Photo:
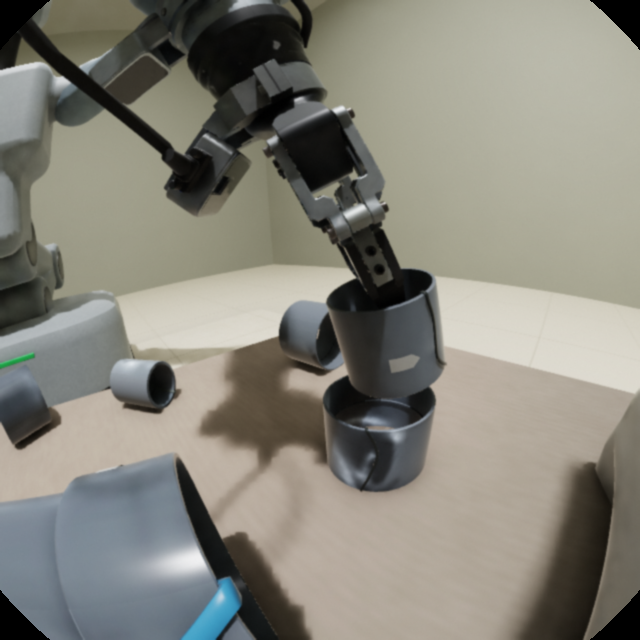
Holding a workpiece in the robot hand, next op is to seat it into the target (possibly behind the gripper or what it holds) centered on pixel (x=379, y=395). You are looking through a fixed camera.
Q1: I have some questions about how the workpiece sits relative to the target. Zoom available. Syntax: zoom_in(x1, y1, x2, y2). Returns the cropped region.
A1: zoom_in(270, 300, 490, 520)
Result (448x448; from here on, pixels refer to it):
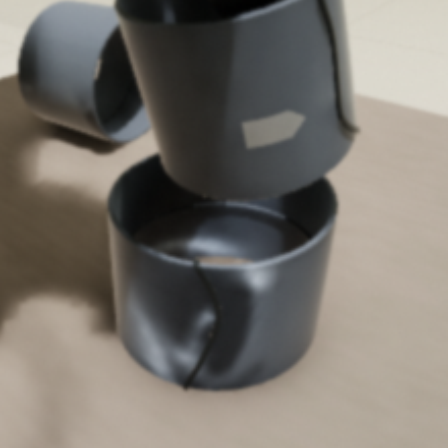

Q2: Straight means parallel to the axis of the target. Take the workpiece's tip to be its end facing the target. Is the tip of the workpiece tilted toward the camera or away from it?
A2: away

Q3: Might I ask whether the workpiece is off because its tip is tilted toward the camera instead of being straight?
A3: No

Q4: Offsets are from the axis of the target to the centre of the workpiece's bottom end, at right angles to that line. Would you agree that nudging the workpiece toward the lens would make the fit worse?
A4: Yes

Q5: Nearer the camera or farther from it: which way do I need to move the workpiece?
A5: Farther from it.

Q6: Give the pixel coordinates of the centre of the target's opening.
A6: (223, 195)

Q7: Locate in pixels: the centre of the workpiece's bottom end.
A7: (260, 136)

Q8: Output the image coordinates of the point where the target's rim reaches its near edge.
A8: (215, 264)

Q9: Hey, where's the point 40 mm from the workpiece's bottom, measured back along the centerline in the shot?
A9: (239, 35)

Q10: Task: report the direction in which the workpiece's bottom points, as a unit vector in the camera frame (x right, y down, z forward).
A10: [0.29, 0.88, 0.38]

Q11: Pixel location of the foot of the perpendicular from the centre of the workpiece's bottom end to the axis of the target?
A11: (224, 124)

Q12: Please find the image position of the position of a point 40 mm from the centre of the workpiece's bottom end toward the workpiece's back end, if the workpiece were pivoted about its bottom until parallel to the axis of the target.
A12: (263, 25)

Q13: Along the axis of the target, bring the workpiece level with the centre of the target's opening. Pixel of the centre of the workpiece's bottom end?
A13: (255, 208)
